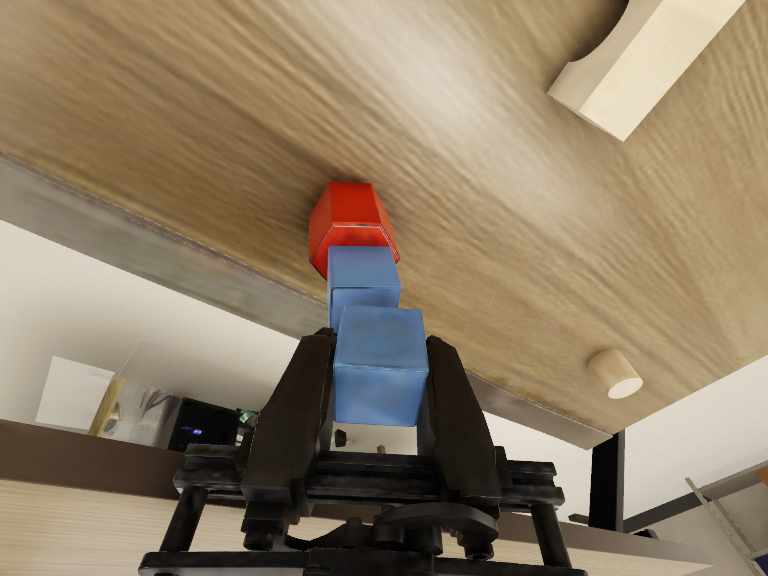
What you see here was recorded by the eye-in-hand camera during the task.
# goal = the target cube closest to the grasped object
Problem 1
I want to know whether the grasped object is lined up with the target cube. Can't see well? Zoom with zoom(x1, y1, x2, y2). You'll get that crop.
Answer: zoom(270, 230, 450, 410)
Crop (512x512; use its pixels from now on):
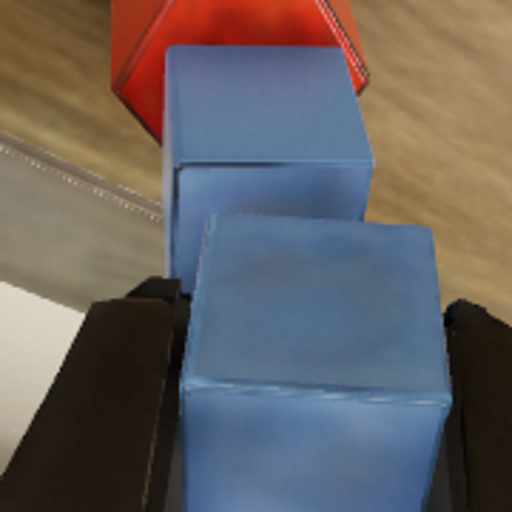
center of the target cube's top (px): (267, 240)
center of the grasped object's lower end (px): (312, 303)
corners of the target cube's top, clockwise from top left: (171, 161), (377, 161), (350, 308), (167, 313)
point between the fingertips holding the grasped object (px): (311, 355)
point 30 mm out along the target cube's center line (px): (291, 410)
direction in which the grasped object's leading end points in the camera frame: [0.01, -0.58, 0.81]
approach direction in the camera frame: [-0.14, -0.64, 0.75]
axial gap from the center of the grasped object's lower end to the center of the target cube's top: 12.7 mm
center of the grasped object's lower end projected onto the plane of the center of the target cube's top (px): (301, 238)
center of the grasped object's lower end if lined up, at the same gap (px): (276, 305)
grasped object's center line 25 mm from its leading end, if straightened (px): (339, 459)

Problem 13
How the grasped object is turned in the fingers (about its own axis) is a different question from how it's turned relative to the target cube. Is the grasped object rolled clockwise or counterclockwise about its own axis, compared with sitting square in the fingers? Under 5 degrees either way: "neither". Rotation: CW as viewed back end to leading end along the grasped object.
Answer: neither

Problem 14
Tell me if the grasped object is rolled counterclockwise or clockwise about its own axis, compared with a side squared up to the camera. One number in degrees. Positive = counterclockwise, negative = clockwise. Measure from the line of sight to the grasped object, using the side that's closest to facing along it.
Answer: -3

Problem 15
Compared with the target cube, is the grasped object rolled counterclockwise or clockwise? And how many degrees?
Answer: counterclockwise, 2 degrees

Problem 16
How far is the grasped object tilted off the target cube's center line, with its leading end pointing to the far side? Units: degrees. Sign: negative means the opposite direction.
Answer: 6

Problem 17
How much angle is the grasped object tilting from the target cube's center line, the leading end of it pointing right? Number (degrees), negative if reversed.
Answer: 8

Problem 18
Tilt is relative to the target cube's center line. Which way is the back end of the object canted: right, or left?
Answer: It's canted left.
